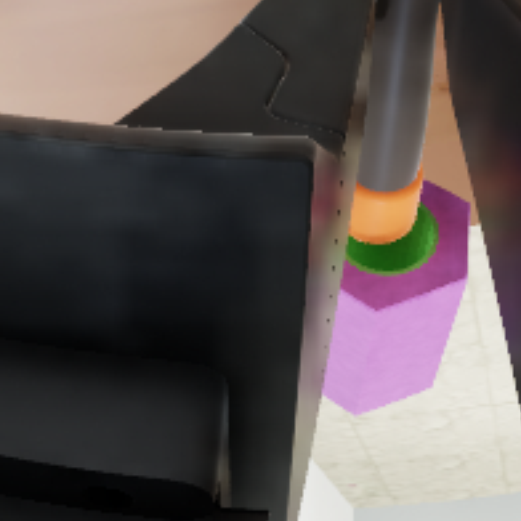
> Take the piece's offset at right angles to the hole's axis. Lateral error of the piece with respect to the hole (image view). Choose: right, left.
Left
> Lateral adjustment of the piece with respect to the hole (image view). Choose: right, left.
Right
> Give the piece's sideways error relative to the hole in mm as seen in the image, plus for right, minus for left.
-1.9 mm
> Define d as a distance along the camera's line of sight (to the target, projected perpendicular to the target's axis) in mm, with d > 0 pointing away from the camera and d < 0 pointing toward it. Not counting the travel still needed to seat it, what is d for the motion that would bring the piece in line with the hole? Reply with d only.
-2.2
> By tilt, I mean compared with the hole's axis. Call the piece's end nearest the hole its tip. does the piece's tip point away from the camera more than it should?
no
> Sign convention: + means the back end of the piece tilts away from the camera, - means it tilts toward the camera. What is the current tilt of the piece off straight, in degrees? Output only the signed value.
+2
